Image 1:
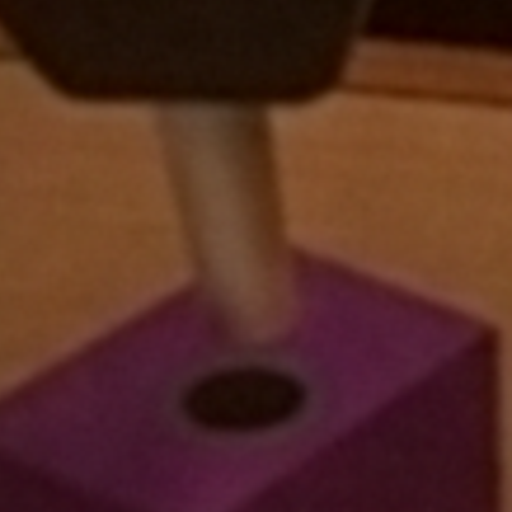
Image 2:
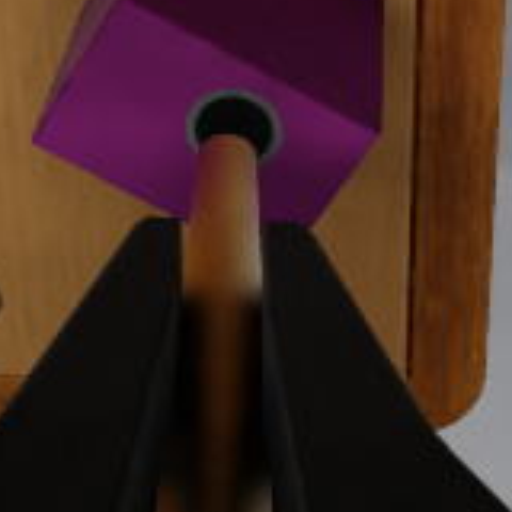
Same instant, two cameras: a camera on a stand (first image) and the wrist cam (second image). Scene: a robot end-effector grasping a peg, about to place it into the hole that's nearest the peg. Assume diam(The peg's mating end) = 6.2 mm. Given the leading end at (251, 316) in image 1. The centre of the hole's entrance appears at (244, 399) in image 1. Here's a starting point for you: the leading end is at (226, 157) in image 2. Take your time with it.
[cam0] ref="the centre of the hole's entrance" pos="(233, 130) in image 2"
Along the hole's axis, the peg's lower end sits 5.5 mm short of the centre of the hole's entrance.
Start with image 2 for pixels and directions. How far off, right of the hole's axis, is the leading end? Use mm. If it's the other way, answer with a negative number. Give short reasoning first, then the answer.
Leading end at (226, 157), hole at (233, 130)
Gap along the axis ≈ 5.5 mm
Pushed straight in, it lands at (232, 123)
Its miss has a component of 2.5 px left
Scale that way ≈ 11.28 px/mm
Offset = 2.5 / 11.28 = 0.2 mm
Answer: -0.2
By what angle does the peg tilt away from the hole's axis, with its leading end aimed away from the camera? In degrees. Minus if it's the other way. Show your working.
If it were straight, the peg would be seen about 34° from end-on
It's seen about 38° from end-on
Its back end leans 38 - 34 = 4° away from the camera, so its leading end points toward the camera
Answer: -4
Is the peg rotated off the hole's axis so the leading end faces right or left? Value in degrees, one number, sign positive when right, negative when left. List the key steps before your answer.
Leading end at (226, 157)
30 mm back along its center line: (216, 433)
If it were straight, that would be at (183, 406)
The difference has a component of 37.5 px right
At about 14.73 px/mm, that's 37.5 / 14.73 = 2.5 mm
Its back end leans asin(2.5 / 30) = 5° that way, so its leading end points left
Answer: -5
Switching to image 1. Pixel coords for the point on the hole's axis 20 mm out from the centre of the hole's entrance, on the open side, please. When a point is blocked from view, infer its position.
(218, 78)
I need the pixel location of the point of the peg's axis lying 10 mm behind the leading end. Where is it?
(221, 162)
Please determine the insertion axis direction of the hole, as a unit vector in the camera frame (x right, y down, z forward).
[-0.05, 0.84, 0.54]
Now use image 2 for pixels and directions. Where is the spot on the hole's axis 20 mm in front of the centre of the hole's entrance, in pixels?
(209, 271)
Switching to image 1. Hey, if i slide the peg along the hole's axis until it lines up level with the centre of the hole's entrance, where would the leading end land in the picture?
(257, 399)
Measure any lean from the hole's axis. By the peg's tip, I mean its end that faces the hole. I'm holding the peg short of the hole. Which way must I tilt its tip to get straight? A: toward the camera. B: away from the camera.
A
